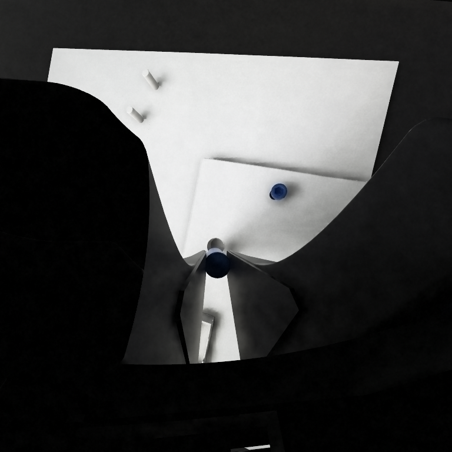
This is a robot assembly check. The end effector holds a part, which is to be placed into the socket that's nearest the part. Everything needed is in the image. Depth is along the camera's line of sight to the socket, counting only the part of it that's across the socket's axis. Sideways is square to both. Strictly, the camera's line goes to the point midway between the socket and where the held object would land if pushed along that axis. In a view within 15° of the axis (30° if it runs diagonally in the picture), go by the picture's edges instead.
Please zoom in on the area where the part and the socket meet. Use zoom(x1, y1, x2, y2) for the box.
zoom(140, 220, 240, 320)
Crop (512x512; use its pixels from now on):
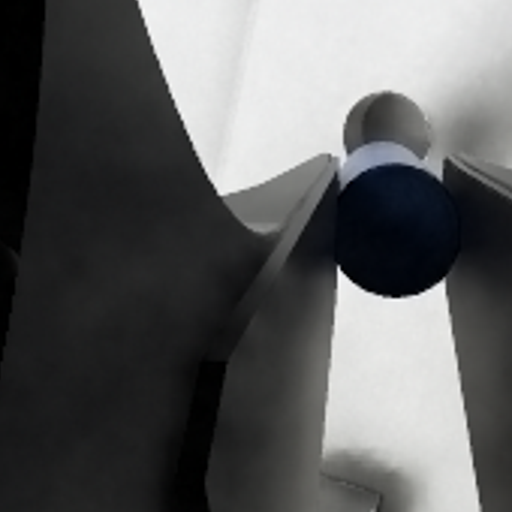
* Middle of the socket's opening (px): (386, 136)
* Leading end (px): (383, 187)
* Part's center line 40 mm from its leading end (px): (393, 220)
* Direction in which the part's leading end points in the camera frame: [-0.09, 0.07, 0.99]
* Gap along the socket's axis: 12.6 mm
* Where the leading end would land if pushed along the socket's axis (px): (400, 176)
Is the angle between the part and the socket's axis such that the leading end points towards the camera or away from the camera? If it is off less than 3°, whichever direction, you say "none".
Away
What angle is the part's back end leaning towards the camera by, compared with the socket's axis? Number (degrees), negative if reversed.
16
